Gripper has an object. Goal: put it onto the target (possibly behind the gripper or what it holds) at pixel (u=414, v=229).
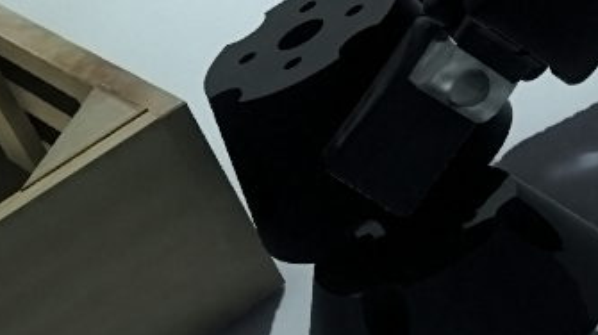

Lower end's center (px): (386, 172)
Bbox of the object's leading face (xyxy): [262, 86, 512, 263]
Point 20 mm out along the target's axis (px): (374, 151)
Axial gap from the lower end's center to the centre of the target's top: 3.0 mm
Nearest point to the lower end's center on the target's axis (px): (408, 217)
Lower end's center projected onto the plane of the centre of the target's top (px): (391, 183)

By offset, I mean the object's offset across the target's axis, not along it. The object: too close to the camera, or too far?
Too far

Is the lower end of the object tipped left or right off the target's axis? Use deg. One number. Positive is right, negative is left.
4
